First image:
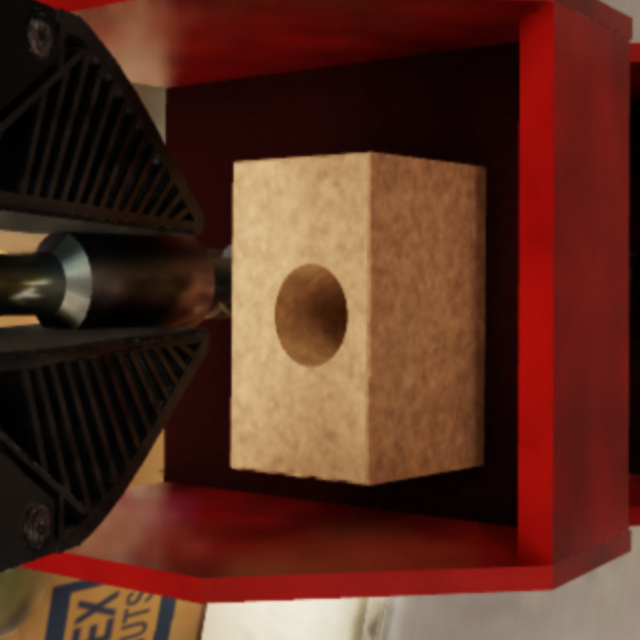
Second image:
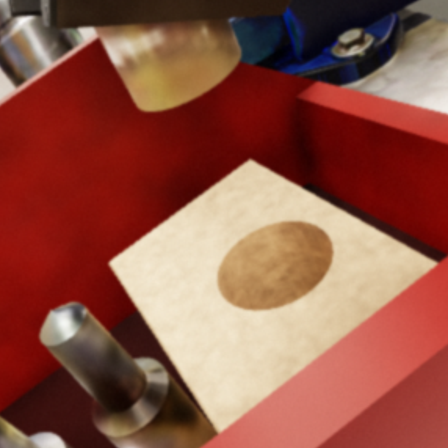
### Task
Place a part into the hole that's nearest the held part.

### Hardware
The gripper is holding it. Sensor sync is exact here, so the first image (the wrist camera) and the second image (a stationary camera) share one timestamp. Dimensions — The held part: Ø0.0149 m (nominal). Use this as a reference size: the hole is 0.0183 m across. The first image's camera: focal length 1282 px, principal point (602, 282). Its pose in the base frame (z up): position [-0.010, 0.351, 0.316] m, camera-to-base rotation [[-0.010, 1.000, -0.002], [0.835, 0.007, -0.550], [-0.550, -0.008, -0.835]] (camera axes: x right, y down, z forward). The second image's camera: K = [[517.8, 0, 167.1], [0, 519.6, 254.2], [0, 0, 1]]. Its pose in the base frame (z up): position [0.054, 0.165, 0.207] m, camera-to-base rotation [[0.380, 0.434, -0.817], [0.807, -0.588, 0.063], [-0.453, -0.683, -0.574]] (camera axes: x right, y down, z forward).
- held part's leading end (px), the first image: (182, 282)
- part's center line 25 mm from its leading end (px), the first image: (38, 284)
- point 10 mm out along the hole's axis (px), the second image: (248, 215)
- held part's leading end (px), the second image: (186, 76)
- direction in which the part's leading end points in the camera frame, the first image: [0.54, -0.01, 0.84]
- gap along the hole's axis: 30 mm
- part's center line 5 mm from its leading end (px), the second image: (169, 40)
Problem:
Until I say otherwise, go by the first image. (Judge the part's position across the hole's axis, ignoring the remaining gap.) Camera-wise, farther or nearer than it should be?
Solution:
Nearer
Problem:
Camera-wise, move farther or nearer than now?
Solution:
Farther
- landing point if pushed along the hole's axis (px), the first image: (320, 283)
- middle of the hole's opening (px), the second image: (272, 263)
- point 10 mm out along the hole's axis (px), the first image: (267, 316)
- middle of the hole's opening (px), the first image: (310, 315)
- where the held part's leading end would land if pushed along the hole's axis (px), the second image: (265, 237)
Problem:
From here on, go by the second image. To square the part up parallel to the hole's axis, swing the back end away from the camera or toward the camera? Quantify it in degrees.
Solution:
away, 1°
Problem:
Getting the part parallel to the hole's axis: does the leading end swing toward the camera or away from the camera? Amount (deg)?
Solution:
toward, 1°
